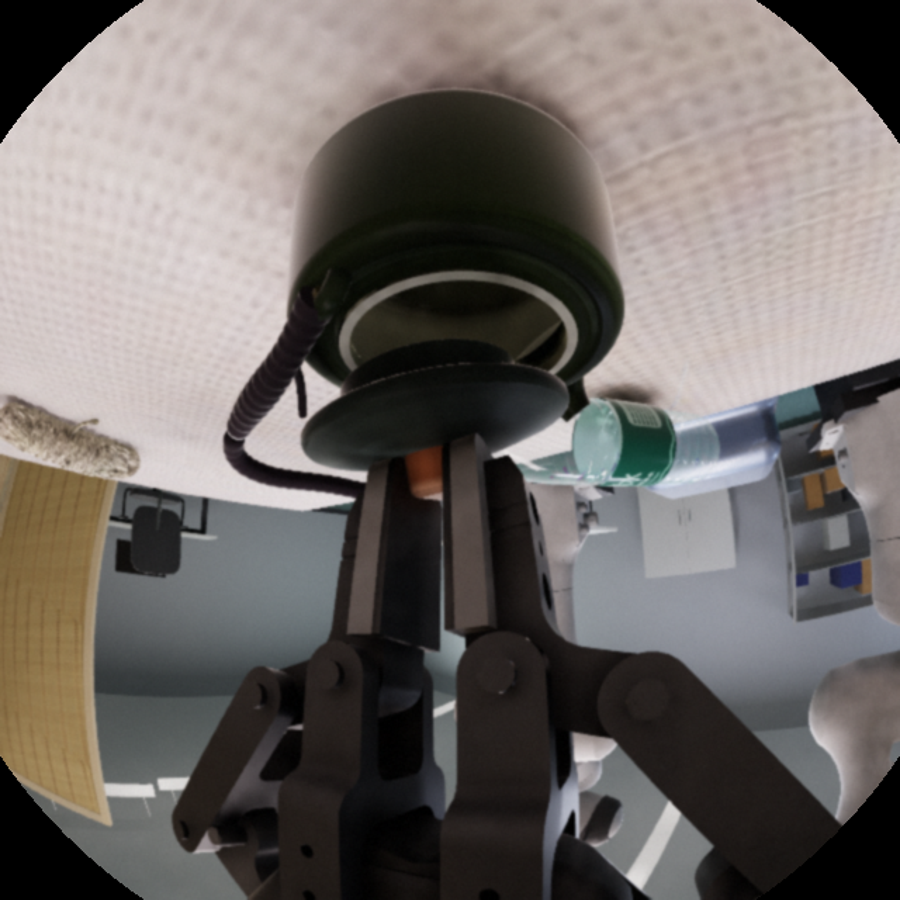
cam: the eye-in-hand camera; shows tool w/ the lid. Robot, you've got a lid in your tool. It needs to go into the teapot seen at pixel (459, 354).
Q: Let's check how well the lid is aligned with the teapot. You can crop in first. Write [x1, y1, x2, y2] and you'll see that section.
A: [220, 90, 710, 580]
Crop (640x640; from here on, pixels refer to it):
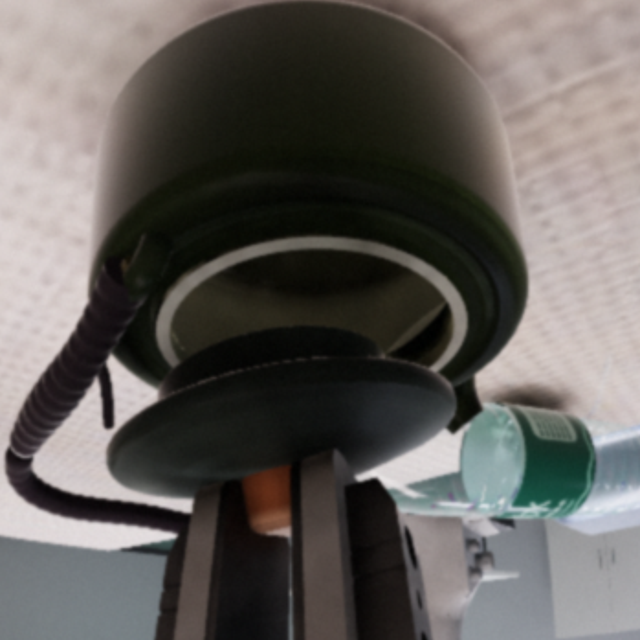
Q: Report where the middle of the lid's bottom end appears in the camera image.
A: [272, 385]
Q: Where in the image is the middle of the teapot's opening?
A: [312, 345]
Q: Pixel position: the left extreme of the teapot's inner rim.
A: [172, 351]
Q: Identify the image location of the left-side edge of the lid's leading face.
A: [161, 407]
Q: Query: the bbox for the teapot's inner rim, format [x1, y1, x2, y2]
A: [170, 250, 454, 404]
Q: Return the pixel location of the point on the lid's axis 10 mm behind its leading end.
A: [282, 436]
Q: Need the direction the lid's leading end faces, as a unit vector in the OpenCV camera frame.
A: [-0.19, -0.95, 0.23]
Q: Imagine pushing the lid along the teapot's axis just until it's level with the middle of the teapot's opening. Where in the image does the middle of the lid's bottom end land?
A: [272, 346]
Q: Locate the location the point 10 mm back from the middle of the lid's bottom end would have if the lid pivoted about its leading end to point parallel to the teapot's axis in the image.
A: [272, 436]
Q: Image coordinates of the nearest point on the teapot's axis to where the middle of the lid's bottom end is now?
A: [314, 384]
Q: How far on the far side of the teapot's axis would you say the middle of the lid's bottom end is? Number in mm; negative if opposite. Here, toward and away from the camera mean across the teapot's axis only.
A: 0.0
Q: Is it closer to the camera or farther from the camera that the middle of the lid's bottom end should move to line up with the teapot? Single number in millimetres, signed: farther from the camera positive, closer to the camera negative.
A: 0.0
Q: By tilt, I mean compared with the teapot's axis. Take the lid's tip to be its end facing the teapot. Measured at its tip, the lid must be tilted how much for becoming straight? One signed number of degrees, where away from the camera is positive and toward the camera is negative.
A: +3°
